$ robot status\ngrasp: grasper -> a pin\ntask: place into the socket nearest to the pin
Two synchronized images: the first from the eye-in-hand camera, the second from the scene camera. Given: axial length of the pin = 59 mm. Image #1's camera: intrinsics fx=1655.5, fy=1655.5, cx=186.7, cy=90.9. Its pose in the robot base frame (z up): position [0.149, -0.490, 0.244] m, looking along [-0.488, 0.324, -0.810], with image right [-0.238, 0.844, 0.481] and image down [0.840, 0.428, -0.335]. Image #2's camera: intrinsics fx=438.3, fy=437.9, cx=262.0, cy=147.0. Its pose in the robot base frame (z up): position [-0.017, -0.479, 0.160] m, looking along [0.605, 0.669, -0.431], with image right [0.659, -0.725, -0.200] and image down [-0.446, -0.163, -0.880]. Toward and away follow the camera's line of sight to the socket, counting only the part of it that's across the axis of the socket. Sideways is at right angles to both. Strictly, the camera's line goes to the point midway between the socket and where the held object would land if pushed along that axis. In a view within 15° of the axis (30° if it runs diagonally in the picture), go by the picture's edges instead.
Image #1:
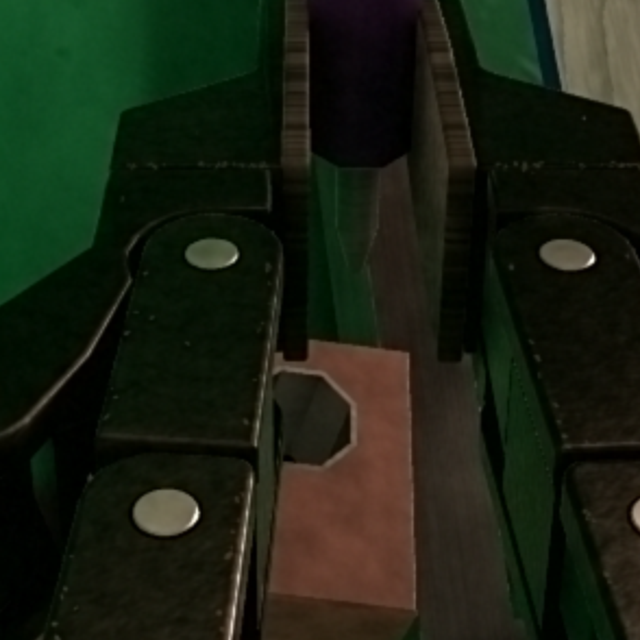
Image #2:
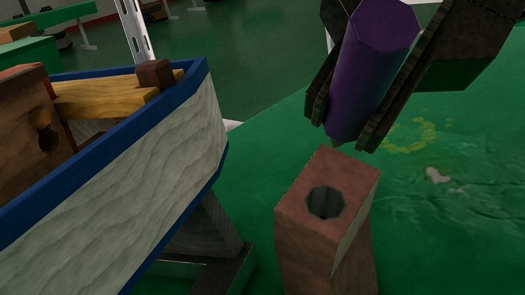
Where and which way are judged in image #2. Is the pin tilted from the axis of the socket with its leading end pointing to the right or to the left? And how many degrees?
Left, 5 degrees
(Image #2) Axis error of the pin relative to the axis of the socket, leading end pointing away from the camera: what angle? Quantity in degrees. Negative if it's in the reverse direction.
18
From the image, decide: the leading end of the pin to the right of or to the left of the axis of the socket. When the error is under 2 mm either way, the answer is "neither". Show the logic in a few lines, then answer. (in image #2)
Leading end at [334, 146], socket at [325, 202]
Gap along the axis ≈ 31.5 mm
Pushed straight in, it lands at [325, 203]
Its miss has a component of 0.2 px to the right
Scale that way ≈ 2.93 px/mm
Offset = 0.2 / 2.93 = 0.1 mm
=> neither
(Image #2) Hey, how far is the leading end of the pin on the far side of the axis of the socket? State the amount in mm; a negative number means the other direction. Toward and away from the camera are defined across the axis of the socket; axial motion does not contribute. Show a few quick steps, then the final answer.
Image #2: leading end at [334, 146], socket at [325, 202]
Image #1: leading end at [355, 269], socket at [300, 417]
Let g be the gap along the axis, d the offset away from image #2's camera, and s the offset to the right in image #2
s ≈ 0.1 mm
In image #2 it looks 16.5 mm out along the axis: 0.53 g + 0.85 d = 16.5
In image #1 it looks 16.8 mm out along the axis: 0.53 g - 0.67 d - 0.52 s = 16.8
Solving: g = 31.5 mm, d = -0.2 mm
=> -0.2
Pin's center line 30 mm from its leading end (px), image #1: [361, 31]
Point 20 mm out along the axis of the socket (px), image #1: [335, 329]
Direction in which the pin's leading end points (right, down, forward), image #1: [0.03, 0.83, 0.55]
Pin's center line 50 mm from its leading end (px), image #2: [373, 51]
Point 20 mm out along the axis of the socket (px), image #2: [330, 168]
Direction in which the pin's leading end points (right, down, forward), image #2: [0.01, 0.34, 0.94]
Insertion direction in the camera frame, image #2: [0.03, 0.63, 0.78]
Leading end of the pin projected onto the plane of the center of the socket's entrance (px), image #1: [299, 414]
